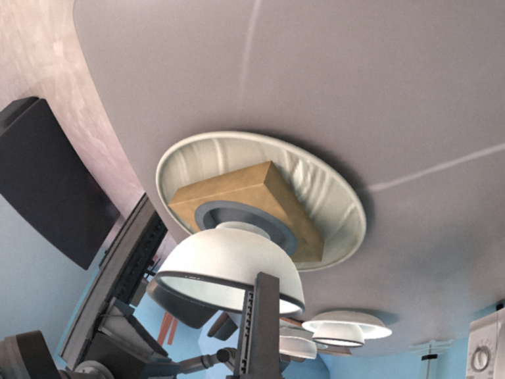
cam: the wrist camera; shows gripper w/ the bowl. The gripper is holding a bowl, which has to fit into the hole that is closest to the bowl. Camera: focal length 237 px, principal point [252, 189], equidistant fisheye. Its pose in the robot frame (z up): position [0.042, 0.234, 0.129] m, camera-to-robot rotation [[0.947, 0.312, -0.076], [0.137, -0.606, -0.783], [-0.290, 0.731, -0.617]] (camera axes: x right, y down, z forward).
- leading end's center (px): [242, 235]
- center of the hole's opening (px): [243, 235]
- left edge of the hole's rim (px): [203, 219]
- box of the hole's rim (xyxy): [203, 207, 287, 256]
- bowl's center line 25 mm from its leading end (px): [236, 262]
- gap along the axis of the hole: 5.9 mm
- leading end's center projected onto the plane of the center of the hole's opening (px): [244, 229]
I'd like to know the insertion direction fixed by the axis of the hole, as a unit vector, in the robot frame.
[0.00, 0.00, -1.00]
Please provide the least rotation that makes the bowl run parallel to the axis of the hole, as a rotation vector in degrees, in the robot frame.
[-1, -7, 0]
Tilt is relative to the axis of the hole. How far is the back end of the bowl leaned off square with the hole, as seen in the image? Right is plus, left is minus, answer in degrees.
7°
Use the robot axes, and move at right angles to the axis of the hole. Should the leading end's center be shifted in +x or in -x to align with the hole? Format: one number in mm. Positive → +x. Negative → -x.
0.4
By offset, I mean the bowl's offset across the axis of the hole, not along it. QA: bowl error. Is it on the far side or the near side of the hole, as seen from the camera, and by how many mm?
Near side, 10.7 mm
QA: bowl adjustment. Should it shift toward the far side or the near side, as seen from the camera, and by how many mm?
Far side, 10.7 mm
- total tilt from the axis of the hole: 7°
